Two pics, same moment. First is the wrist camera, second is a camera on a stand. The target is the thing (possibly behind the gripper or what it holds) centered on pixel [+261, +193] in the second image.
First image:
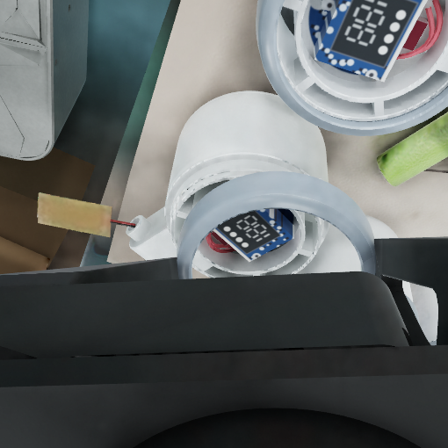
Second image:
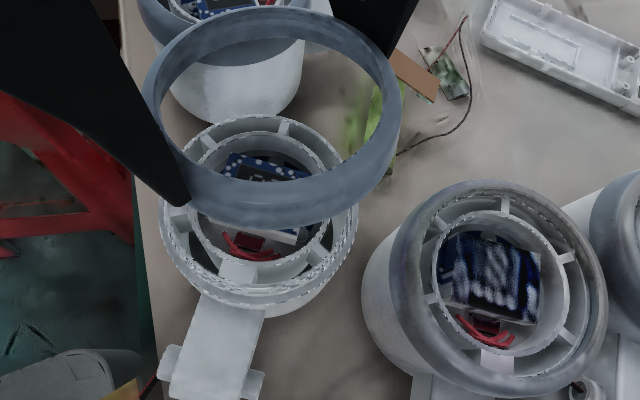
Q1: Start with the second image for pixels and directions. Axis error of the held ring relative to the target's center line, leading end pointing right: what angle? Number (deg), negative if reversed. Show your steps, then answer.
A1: Leading end at [275, 118]
10 mm back along its center line: [273, 88]
If it were straight, that would be at [276, 93]
The difference has a component of 3.7 px left
At about 4.55 px/mm, that's 3.7 / 4.55 = 0.8 mm
Its back end leans asin(0.8 / 10) = 5° that way, so its leading end points right
Final answer: +5

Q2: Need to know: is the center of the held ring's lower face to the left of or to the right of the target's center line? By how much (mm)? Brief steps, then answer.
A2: Leading end at [275, 118], target at [261, 193]
Gap along the axis ≈ 17.8 mm
Pushed straight on, it lands at [273, 152]
Its miss has a component of 11.7 px right
Scale that way ≈ 3.61 px/mm
Offset = 11.7 / 3.61 = 3.2 mm
Final answer: 3.2 mm right

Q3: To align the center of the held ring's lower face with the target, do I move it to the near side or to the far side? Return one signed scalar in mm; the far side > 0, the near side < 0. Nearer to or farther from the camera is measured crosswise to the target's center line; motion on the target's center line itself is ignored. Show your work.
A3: The second image: leading end at [275, 118], target at [261, 193]
The first image: leading end at [275, 256], target at [245, 236]
Let g be the gap along the axis, d the offset away from the second image's camera, and s the offset to the right in the second image
s ≈ 3.3 mm
In the second image it looks 18.4 mm out along the axis: 0.37 g + 0.93 d - 0.04 s = 18.4
In the first image it looks 5.7 mm out along the axis: 0.7 g - 0.61 d + 0.38 s = 5.7
Solving: g = 17.6 mm, d = 12.9 mm
Final answer: -12.9

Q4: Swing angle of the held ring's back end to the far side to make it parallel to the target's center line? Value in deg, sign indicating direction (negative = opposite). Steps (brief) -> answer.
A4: If it were straight, the held ring would be seen about 33° from end-on
It's seen about 40° from end-on
Its back end leans 40 - 33 = 7° to the far side, so its leading end points to the near side
Final answer: -7

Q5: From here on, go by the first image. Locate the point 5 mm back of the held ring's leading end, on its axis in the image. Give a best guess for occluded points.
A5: [275, 267]

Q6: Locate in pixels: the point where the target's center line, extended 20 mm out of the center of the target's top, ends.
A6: [242, 280]

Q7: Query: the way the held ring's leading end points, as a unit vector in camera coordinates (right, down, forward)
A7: [0.04, -0.59, 0.81]

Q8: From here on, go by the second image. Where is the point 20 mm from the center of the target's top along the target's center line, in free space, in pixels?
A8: [260, 161]

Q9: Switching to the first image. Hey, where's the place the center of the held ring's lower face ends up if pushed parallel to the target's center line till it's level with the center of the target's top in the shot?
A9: [276, 217]
